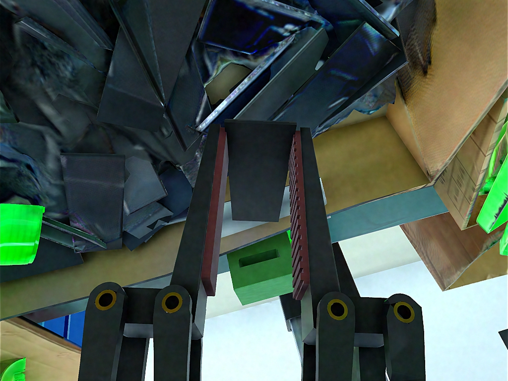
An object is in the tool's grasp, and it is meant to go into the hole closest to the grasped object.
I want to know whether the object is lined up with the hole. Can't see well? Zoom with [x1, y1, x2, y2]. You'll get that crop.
[110, 60, 340, 290]
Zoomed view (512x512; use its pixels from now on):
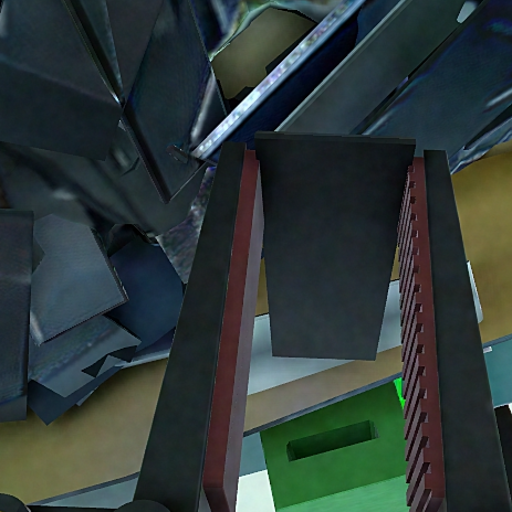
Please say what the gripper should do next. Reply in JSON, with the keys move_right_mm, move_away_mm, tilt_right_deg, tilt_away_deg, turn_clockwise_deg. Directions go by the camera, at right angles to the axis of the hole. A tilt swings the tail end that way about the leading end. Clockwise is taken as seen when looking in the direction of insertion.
{"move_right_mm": -4.1, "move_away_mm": 0.5, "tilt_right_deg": -7, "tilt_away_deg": 2, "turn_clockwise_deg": -15}
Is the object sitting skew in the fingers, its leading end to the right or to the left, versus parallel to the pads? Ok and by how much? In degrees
Left, 0.1°
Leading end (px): (323, 354)
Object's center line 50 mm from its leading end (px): (328, 261)
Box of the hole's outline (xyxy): [286, 420, 379, 462]
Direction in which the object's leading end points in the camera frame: [-0.02, 0.53, 0.85]
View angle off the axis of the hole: 21.4°
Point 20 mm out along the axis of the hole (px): (326, 420)
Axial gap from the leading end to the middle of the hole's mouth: 70.5 mm
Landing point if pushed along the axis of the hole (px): (342, 438)
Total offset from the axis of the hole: 4.1 mm
